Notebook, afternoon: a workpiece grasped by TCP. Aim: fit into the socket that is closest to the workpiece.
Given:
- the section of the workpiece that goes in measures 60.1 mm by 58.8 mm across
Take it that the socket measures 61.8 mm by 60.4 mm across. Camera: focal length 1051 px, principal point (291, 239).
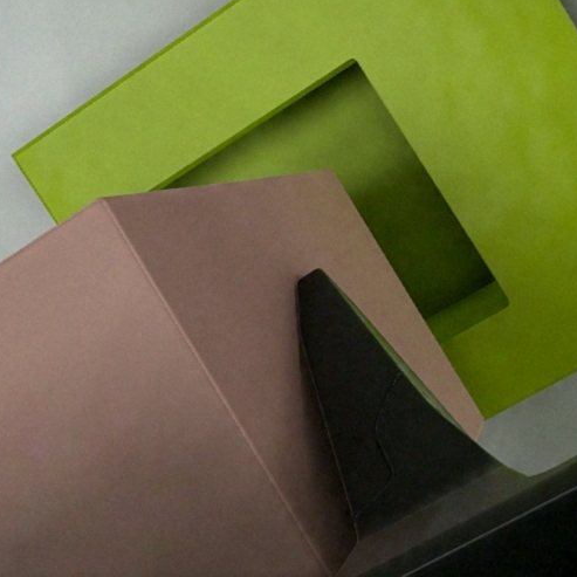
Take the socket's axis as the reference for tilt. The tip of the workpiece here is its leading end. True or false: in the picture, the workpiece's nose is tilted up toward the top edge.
False
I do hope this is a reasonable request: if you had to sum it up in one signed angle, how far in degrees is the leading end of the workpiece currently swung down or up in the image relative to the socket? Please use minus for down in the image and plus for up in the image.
-5.6°
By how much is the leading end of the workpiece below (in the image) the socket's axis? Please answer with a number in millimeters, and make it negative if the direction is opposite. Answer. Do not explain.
20.1
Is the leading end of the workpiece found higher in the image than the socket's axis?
No
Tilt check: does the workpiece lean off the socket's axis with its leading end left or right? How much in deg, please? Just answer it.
Right, 5.6°
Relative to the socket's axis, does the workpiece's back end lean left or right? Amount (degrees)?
Left, 5.6°
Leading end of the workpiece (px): (284, 364)
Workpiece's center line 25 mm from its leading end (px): (247, 392)
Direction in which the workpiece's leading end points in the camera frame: [0.27, -0.09, 0.96]
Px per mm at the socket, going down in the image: 4.6
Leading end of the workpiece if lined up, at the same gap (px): (299, 269)
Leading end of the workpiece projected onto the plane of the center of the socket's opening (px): (294, 348)
